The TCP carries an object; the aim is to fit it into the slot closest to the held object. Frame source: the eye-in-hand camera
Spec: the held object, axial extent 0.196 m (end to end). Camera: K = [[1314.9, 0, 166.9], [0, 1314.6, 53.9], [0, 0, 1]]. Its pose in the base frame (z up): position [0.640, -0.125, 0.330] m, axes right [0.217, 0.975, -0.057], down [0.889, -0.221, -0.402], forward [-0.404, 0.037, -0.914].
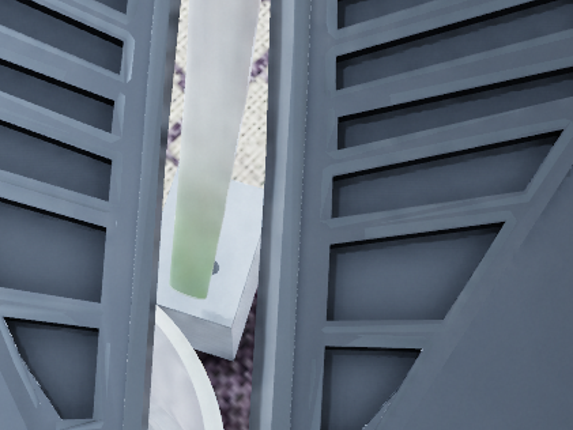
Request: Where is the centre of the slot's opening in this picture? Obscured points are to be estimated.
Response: (195, 262)
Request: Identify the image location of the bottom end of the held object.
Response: (187, 291)
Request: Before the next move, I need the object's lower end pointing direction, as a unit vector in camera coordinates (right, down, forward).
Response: [-0.01, 0.40, 0.92]
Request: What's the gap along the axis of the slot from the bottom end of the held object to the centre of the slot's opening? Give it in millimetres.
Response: Unclear when looking along the axis: probably 0 to 27 mm. A side view would settle it.
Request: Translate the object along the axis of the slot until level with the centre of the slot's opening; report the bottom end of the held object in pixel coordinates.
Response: (190, 304)
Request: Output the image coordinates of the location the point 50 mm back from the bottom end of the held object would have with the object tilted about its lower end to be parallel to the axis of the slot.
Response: (175, 223)
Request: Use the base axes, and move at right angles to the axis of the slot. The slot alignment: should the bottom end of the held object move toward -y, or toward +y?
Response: +y
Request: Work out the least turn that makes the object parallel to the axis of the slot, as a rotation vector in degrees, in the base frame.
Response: [4, -1, 0]
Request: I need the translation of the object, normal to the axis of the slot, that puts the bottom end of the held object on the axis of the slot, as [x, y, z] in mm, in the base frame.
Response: [-8.8, 3.3, 0.0]
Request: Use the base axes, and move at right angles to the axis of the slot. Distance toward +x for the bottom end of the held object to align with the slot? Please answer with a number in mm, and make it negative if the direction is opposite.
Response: -8.8
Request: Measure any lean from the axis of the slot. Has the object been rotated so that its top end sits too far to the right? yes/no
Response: yes
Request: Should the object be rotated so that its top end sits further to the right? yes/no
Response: no
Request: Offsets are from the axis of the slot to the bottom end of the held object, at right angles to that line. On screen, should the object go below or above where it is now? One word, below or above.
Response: above
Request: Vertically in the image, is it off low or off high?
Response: Low
